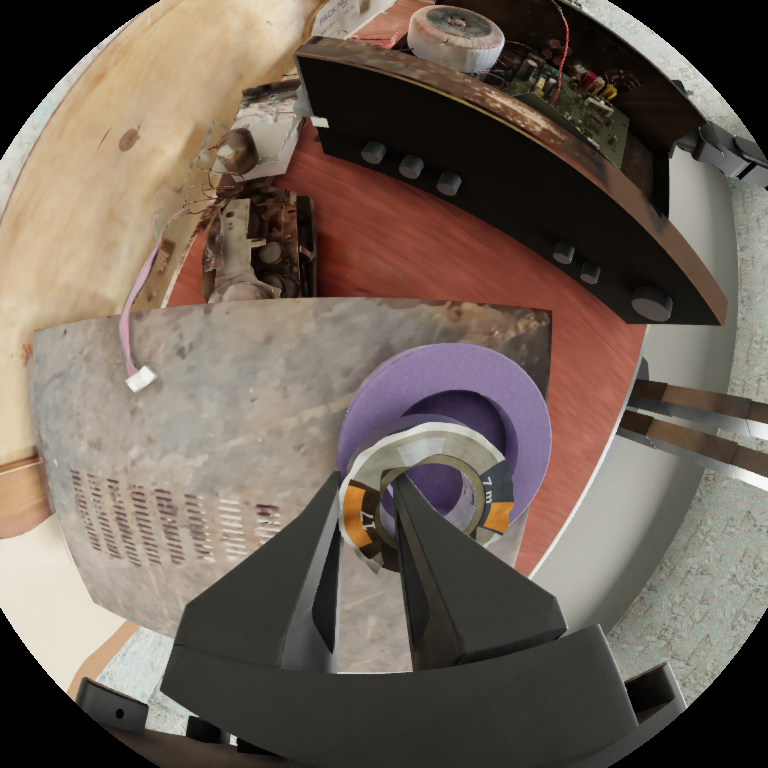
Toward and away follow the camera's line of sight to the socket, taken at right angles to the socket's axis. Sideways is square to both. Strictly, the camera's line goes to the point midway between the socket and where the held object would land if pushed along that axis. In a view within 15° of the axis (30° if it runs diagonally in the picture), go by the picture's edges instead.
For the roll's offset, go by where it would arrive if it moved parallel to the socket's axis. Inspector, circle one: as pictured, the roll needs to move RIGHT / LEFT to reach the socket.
Right
